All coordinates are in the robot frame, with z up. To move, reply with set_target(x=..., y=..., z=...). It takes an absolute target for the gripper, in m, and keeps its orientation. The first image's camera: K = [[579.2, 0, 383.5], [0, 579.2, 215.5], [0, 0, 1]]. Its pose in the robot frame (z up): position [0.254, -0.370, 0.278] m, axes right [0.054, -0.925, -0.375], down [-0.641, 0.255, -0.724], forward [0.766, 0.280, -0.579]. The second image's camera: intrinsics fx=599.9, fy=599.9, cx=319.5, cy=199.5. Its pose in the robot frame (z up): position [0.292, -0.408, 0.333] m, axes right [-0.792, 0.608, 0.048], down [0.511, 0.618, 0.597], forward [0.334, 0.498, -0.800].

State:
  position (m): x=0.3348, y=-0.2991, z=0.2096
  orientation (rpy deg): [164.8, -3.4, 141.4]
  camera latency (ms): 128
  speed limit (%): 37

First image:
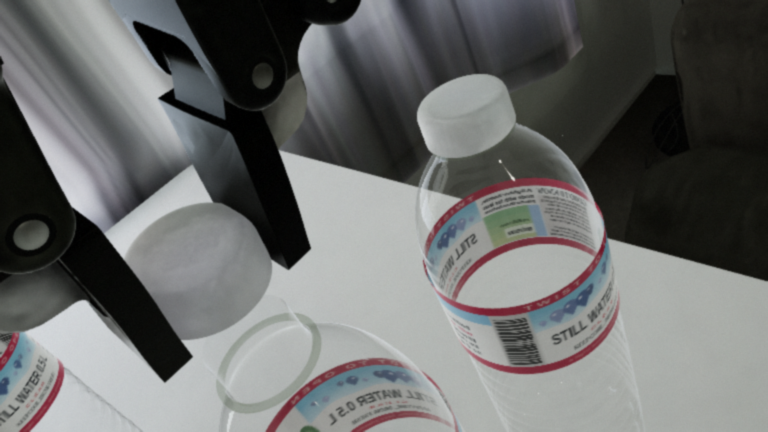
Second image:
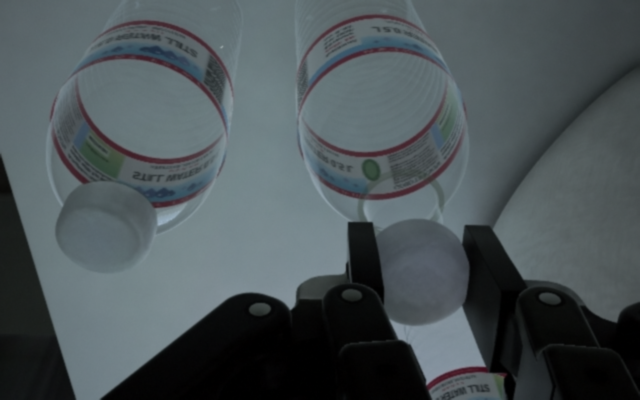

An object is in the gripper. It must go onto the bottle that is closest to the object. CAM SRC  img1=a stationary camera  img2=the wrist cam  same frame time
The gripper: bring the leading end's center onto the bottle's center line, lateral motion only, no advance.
set_target(x=0.3346, y=-0.2986, z=0.2096)
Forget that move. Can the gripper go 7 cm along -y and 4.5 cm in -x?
set_target(x=0.2898, y=-0.3691, z=0.2096)
